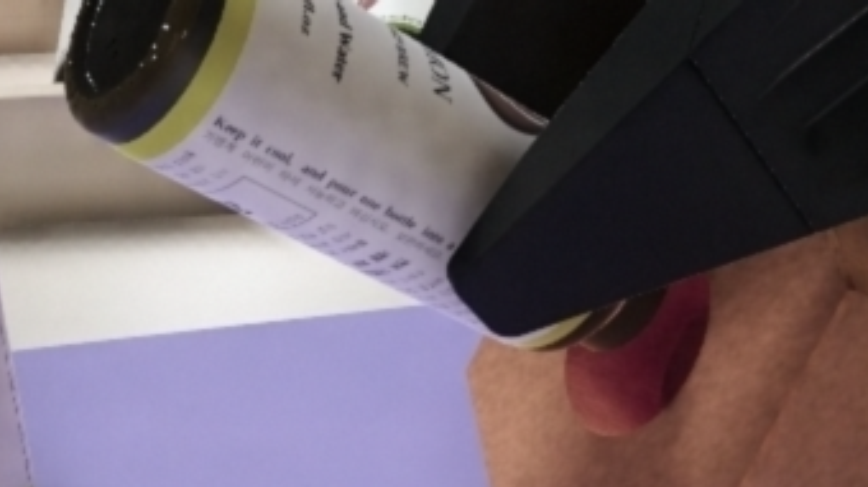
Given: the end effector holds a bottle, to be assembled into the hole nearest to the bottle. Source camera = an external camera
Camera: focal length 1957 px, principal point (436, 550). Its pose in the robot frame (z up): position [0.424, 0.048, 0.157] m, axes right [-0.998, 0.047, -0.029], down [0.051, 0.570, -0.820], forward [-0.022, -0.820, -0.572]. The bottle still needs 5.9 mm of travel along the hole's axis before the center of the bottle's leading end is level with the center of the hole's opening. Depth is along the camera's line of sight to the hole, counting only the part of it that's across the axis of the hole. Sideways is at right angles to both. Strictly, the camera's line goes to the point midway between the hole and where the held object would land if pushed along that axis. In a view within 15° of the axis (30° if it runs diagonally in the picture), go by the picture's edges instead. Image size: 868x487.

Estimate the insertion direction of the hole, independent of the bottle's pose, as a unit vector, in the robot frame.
[-0.78, -0.28, -0.55]

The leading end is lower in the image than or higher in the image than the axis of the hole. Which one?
higher

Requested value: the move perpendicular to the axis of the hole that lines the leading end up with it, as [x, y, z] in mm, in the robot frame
[2.5, 0.5, -3.9]

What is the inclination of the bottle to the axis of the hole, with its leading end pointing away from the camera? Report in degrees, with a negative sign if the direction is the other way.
3

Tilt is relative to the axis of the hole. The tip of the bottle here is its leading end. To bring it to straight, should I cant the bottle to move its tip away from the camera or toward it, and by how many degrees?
Tip toward the camera, 3°

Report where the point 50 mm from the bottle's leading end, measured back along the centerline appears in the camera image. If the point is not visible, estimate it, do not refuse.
(287, 104)

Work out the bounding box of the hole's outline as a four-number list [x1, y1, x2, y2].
[564, 235, 710, 435]

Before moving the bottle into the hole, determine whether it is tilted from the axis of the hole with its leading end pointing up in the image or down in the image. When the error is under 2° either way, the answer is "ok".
down

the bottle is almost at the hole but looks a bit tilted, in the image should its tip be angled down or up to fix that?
its tip should be angled up.

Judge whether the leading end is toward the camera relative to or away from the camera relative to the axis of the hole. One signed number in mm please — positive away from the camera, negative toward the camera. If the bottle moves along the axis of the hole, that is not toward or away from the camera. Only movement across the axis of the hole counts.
-1

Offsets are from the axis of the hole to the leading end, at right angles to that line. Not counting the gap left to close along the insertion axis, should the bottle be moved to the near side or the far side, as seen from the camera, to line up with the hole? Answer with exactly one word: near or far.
far

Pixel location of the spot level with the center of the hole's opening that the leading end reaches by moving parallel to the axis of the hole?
(656, 303)

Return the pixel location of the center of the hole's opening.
(634, 335)

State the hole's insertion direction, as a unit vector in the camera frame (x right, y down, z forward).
[0.79, 0.25, 0.56]

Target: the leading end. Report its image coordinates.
(619, 287)

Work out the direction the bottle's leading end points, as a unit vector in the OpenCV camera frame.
[0.73, 0.29, 0.62]

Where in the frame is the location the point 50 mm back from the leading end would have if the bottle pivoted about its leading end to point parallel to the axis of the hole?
(262, 128)
